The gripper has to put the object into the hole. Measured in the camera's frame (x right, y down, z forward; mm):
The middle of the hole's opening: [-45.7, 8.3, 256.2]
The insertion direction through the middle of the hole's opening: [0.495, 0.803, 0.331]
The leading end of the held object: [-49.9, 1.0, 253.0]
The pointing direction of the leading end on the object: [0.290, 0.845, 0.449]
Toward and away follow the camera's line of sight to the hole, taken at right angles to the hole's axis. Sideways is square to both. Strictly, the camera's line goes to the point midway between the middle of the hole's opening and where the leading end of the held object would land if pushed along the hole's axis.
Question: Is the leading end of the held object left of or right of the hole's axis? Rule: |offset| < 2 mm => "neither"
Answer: neither
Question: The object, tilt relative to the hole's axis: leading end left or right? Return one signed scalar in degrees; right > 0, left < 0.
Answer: -10
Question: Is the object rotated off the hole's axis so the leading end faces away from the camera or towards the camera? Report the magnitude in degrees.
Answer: 10 degrees away
